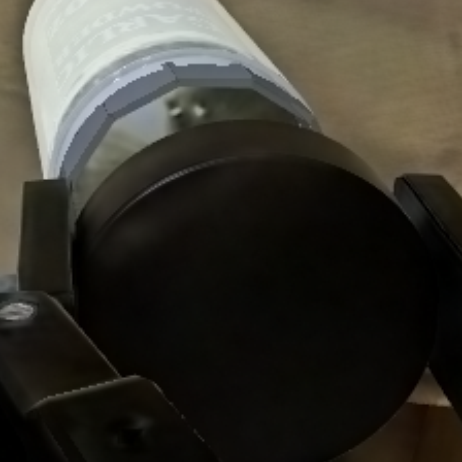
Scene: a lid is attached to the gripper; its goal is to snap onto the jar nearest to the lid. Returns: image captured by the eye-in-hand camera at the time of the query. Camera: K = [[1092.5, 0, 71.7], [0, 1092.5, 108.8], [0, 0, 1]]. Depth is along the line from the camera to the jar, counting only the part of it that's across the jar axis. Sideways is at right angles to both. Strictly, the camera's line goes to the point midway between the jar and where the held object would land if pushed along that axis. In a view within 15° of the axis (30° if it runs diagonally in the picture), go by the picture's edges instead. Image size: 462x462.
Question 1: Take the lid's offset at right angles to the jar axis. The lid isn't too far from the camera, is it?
Yes, it is.

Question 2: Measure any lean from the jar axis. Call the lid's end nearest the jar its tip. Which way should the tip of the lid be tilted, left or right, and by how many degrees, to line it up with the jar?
Left, 4.2 degrees

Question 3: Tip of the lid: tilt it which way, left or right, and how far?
4.2° to the left

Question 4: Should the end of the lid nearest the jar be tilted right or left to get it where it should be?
left
